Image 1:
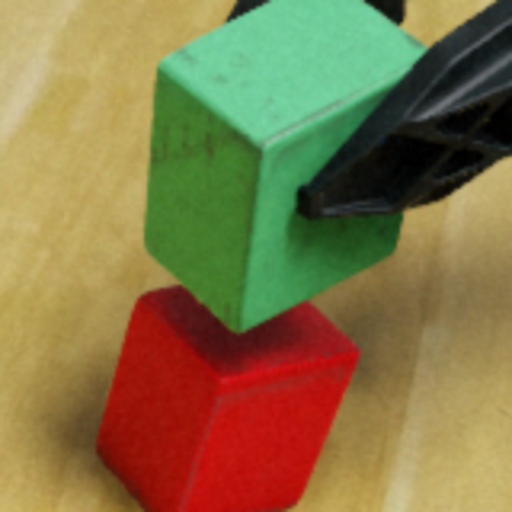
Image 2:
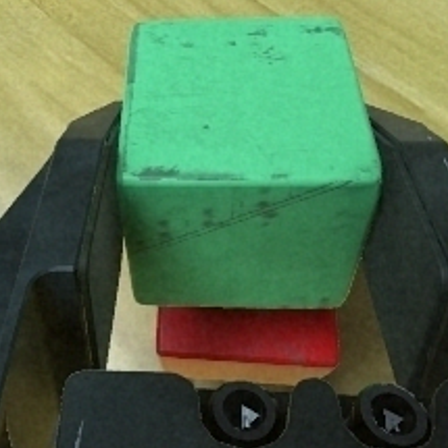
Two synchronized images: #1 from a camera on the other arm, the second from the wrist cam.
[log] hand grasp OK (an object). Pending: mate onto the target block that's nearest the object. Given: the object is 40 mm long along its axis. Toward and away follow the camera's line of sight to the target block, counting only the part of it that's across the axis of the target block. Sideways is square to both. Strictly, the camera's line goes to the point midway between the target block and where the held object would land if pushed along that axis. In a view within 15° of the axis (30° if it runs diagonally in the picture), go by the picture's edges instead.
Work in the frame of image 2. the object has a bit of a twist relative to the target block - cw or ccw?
ccw
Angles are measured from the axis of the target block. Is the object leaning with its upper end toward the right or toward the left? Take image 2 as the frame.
Its upper end is leaning toward the left.
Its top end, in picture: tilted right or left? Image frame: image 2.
left
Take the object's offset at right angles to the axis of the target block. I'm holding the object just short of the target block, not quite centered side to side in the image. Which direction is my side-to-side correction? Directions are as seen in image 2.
Rightward.
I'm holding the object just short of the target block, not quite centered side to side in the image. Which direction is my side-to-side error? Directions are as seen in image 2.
Leftward.
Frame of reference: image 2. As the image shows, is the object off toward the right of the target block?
No
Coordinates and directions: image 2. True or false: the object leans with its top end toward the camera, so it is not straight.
False
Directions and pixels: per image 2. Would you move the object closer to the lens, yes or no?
Yes
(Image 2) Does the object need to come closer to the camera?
Yes.
